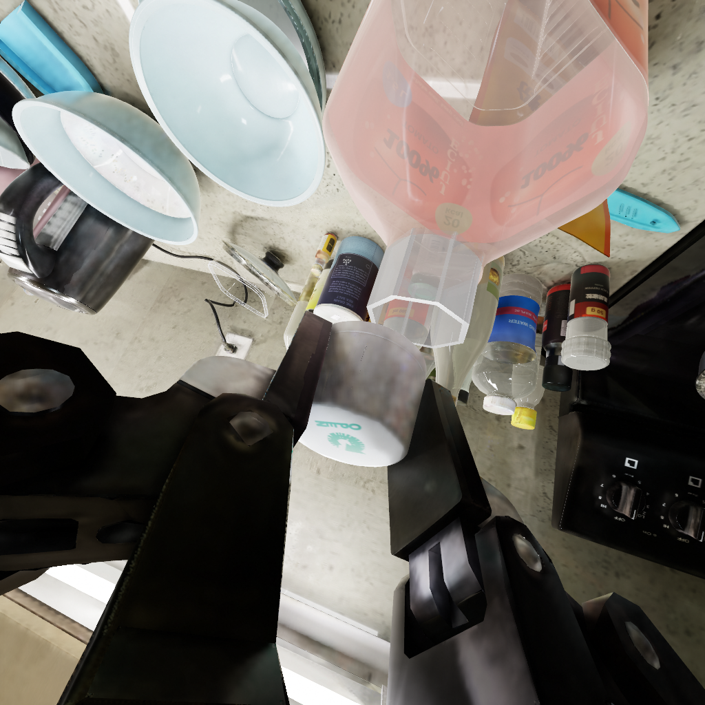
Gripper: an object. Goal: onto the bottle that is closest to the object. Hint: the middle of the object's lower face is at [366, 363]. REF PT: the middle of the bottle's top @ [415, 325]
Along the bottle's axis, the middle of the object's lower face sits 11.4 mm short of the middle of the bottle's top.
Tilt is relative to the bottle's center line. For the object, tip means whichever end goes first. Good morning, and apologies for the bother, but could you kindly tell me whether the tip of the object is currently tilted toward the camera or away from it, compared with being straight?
Away

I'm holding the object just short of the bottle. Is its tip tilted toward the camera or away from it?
Away from the camera.
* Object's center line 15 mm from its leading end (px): [353, 409]
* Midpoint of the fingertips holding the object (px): [362, 374]
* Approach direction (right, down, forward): [0.30, -0.90, 0.32]
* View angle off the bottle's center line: 63 degrees
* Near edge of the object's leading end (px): [374, 321]
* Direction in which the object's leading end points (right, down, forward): [0.25, -0.73, 0.64]

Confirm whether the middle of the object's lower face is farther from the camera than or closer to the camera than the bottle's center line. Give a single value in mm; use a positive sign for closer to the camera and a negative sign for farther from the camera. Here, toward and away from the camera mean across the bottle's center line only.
-8

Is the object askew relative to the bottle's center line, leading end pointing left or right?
Left

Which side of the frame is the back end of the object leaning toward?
Right
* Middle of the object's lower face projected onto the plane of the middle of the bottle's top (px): [377, 328]
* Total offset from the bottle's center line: 13 mm
